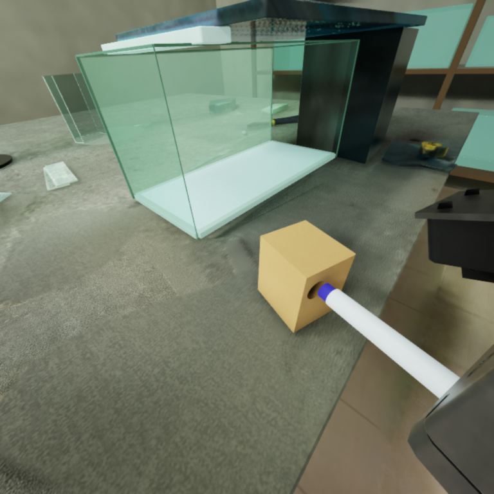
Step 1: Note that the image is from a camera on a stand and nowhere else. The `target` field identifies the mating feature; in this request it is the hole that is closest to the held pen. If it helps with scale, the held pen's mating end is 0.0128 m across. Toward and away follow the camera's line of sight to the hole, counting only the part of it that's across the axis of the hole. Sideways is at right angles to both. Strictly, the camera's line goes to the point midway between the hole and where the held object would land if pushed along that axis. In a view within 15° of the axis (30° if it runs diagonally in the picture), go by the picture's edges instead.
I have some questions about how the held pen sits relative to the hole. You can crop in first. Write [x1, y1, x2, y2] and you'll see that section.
[270, 250, 380, 360]
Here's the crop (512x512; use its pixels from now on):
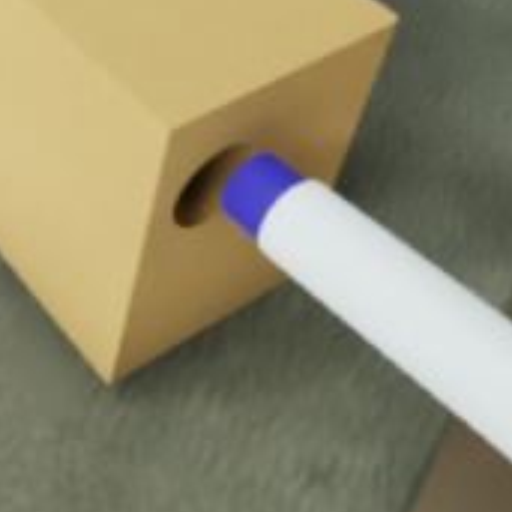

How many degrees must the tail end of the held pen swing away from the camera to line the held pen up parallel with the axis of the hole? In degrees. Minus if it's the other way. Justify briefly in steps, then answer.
Leading end at [248, 183]
30 mm back along its center line: [426, 323]
If it were straight, that would be at [421, 339]
The difference has a component of 5.8 px toward the camera
At about 1.95 px/mm, that's 5.8 / 1.95 = 3.0 mm
Its tail end leans asin(3.0 / 30) = 6° that way, so its leading end points away from the camera
Answer: 6

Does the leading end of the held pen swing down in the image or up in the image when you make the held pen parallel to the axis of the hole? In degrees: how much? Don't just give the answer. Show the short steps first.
Leading end at [248, 183]
30 mm back along its center line: [426, 323]
If it were straight, that would be at [421, 339]
The difference has a component of 14.7 px up in the image
At about 7.97 px/mm, that's 14.7 / 7.97 = 1.8 mm
Its tail end leans asin(1.8 / 30) = 3° that way, so its leading end points down in the image
Answer: Up, 3 deg

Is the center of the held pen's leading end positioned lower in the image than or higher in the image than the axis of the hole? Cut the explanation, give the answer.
Higher

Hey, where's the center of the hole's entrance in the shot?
[215, 185]

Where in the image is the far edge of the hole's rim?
[232, 200]

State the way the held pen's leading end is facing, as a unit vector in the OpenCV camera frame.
[-0.49, -0.45, 0.75]

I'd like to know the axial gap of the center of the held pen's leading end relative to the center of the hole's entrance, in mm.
3.5 mm

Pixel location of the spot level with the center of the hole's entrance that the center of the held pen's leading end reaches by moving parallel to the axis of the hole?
[231, 167]
